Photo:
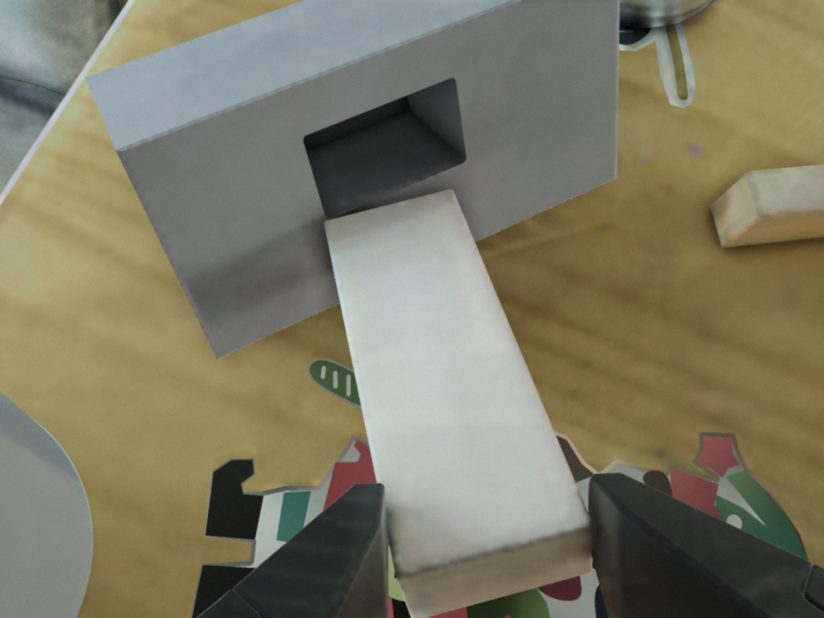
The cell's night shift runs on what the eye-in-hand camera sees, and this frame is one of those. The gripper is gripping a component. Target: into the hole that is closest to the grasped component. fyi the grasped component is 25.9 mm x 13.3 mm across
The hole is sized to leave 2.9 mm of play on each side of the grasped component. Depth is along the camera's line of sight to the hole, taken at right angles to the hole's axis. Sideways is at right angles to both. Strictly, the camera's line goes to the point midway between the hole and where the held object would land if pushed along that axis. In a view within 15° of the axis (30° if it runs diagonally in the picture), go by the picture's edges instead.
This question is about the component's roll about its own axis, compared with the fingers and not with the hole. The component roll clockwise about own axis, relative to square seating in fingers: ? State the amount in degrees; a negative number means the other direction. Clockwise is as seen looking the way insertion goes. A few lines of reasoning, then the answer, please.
Across its leading end, its midline runs from (330, 245) to (456, 213)
Square in the fingers, that would run from (329, 239) to (456, 220)
So it's rolled about 8° counterclockwise
Final answer: -8

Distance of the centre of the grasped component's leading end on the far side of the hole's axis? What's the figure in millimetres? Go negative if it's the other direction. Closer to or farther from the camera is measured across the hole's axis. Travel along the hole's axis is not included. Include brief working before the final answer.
Leading end at (393, 229), hole at (389, 150)
Gap along the axis ≈ 4.6 mm
Pushed straight in, it lands at (384, 218)
Its miss has a component of 46.2 px away from the camera
Scale that way ≈ 4.04 px/mm
Offset = 46.2 / 4.04 = 11.4 mm
Final answer: 11.4

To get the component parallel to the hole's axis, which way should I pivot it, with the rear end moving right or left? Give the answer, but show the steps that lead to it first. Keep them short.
Leading end at (393, 229)
50 mm back along its center line: (453, 423)
If it were straight, that would be at (529, 388)
The difference has a component of 79.7 px left
At about 6.42 px/mm, that's 79.7 / 6.42 = 12.4 mm
Its rear end leans asin(12.4 / 50) = 14° that way, so its leading end points right
Final answer: Right

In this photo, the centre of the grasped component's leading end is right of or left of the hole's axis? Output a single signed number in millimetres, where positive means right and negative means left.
-10.0

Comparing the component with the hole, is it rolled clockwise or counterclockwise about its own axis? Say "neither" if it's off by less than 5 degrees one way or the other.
neither
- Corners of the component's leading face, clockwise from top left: (323, 219), (452, 187), (460, 239), (338, 270)
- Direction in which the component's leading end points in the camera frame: [-0.20, -0.67, 0.71]
